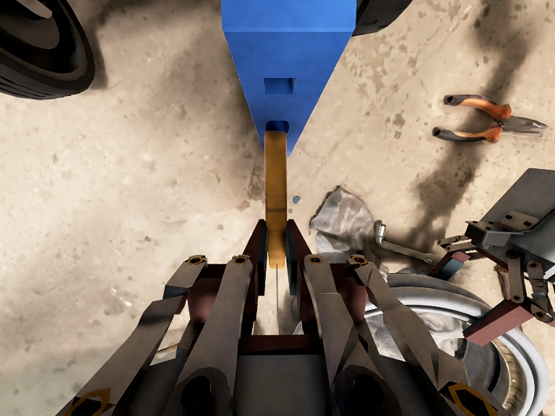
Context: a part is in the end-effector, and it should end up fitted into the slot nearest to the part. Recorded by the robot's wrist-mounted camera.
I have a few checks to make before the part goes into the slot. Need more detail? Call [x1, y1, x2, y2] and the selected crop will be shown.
[170, 50, 390, 270]
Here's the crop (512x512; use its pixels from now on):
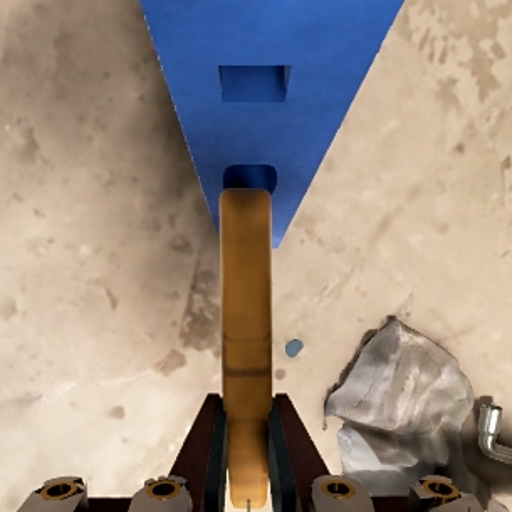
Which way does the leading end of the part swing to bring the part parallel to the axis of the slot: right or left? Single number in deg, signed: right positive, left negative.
0
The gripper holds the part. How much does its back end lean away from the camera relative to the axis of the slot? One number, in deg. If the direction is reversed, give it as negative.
-6
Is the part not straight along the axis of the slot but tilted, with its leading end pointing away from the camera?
Yes
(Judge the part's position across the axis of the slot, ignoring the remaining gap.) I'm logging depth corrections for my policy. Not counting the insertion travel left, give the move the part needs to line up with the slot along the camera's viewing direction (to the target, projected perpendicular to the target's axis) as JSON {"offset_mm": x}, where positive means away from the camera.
{"offset_mm": 3.5}
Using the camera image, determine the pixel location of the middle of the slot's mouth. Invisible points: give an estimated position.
(249, 184)
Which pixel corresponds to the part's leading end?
(245, 194)
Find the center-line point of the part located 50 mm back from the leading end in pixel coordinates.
(246, 346)
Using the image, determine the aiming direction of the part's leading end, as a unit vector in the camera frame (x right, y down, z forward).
[-0.01, -1.00, -0.03]
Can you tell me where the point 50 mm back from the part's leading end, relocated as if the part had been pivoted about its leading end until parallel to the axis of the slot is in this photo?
(246, 346)
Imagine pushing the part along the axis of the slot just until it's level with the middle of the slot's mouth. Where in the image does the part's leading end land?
(244, 181)
